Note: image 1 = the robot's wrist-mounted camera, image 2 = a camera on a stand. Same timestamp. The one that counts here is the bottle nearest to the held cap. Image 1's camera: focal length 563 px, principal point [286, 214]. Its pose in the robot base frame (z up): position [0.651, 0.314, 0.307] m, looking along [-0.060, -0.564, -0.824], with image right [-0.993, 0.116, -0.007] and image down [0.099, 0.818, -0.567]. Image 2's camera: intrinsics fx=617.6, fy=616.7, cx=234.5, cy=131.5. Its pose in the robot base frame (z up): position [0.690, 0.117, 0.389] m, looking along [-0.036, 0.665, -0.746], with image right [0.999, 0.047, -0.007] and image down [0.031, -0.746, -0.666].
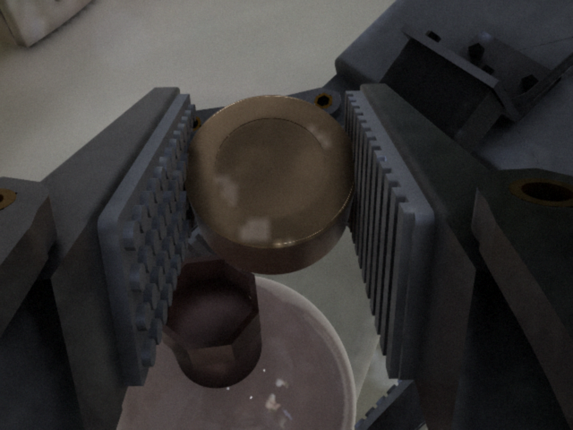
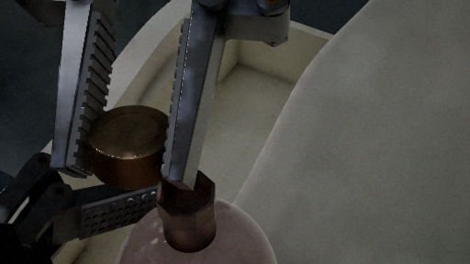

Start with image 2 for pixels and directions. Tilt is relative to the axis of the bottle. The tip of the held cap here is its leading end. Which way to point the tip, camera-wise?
Away from the camera.

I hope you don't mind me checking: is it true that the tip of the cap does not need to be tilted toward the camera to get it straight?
Yes

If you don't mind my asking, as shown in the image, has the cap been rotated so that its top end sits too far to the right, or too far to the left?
Its top end sits 3° too far to the right.

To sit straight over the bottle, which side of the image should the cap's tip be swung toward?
Right

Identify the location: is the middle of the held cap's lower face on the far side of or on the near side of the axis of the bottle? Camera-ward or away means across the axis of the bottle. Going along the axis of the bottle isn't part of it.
near side

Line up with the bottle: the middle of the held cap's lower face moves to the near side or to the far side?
far side

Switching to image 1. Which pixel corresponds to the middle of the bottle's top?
[206, 299]

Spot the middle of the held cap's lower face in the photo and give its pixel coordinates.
[272, 202]

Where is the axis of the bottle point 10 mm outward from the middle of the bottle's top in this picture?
[200, 277]

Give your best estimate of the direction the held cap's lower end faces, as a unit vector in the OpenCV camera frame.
[0.00, 0.41, 0.91]

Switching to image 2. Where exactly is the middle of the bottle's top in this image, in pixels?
[185, 192]

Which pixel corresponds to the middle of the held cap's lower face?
[134, 161]

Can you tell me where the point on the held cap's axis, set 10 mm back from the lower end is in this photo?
[131, 139]

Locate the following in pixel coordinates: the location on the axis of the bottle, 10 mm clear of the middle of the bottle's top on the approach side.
[183, 176]

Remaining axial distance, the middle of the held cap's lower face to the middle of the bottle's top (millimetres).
25.4 mm

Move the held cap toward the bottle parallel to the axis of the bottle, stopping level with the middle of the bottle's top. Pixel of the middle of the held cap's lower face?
[142, 203]

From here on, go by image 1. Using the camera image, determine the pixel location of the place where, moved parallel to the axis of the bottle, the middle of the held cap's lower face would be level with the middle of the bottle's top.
[275, 268]
